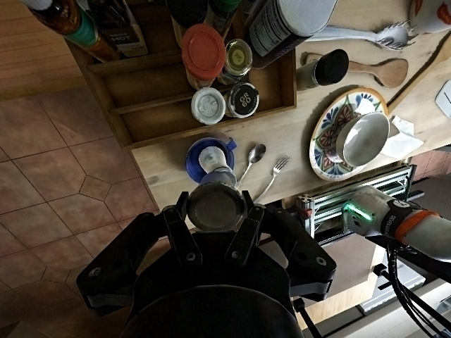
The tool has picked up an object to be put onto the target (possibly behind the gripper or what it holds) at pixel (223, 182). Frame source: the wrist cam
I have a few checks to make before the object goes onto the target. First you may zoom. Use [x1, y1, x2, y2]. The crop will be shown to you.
[160, 140, 260, 240]
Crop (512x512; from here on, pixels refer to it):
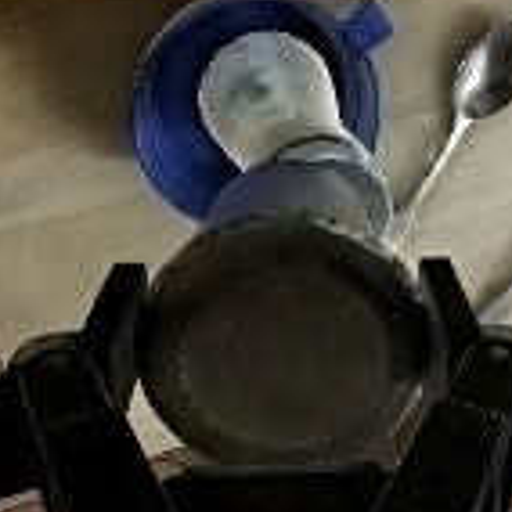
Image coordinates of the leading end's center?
[287, 236]
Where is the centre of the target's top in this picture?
[327, 218]
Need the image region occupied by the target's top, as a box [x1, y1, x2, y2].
[257, 153, 394, 280]
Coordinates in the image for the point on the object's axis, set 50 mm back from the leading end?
[285, 327]
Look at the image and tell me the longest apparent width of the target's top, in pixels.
139 px
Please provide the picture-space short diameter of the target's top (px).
121 px
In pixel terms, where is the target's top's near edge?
[302, 159]
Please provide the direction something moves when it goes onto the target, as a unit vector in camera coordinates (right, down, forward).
[-0.22, -0.34, 0.91]
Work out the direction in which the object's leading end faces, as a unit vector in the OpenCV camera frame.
[-0.05, -0.30, 0.95]
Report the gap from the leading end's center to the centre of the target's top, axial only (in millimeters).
11 mm
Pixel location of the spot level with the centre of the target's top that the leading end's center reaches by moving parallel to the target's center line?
[282, 220]
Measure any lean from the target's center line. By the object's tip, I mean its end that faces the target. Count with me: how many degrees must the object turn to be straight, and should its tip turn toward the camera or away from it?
6 degrees, toward the camera.
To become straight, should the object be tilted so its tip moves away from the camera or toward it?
It should be tilted so its tip moves toward the camera.
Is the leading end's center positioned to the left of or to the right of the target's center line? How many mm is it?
left, 13 mm
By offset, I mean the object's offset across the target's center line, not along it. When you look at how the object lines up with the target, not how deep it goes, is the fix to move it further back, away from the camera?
Yes
